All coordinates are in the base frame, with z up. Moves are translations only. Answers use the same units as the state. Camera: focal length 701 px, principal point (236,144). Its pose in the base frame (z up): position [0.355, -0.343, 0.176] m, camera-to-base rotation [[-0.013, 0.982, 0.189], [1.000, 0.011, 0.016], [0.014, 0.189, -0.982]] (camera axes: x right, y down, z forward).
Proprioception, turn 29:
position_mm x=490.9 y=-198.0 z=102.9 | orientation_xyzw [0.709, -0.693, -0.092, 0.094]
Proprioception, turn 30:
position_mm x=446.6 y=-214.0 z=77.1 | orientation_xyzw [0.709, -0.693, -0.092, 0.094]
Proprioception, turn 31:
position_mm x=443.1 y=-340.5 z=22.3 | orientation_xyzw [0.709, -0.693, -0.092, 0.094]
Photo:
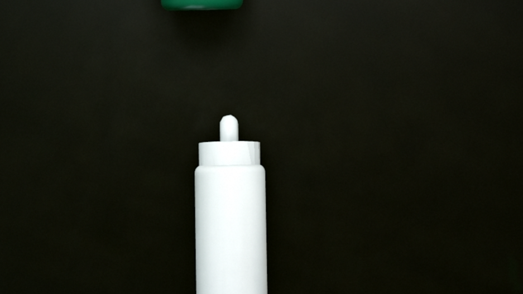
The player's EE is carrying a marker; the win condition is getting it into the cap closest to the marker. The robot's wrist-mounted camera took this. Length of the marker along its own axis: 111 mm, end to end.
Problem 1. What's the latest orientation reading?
[0.709, -0.693, -0.092, 0.094]

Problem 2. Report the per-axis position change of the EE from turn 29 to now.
x=-47.8 y=-142.5 z=-80.6
